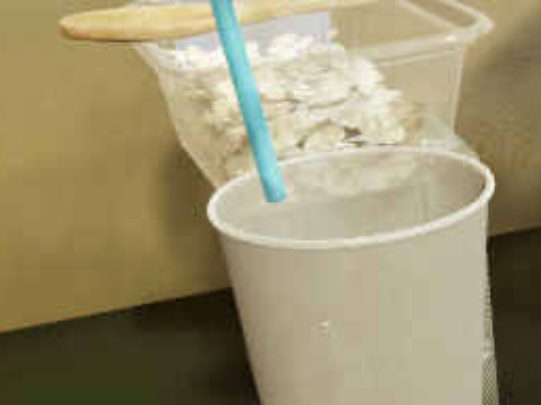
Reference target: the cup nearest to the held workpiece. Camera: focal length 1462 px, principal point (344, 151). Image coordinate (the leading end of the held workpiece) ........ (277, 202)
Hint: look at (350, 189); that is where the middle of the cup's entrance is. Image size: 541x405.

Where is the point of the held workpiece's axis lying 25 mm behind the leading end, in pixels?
(257, 130)
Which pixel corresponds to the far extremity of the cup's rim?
(342, 150)
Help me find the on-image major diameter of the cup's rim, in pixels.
275
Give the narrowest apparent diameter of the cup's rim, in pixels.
88
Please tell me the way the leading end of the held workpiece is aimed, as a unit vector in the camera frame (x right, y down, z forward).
[0.27, 0.96, 0.02]
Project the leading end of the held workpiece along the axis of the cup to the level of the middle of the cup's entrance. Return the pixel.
(278, 210)
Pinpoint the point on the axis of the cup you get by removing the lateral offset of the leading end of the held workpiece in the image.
(349, 181)
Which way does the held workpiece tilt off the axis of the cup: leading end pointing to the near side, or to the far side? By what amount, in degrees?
16.1° to the near side
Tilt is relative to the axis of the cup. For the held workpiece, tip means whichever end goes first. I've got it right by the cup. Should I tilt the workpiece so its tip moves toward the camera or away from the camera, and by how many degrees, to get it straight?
Tip away from the camera, 16.1°
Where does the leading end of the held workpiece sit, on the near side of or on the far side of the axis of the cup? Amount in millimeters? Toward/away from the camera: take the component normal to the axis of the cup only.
Can't tell exactly from this view: somewhere between 19.0 mm to the near side and 9.0 mm to the near side. I'd look again from closer, or from another side.
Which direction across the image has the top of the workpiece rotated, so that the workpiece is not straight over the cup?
Left
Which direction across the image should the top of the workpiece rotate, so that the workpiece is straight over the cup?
Right
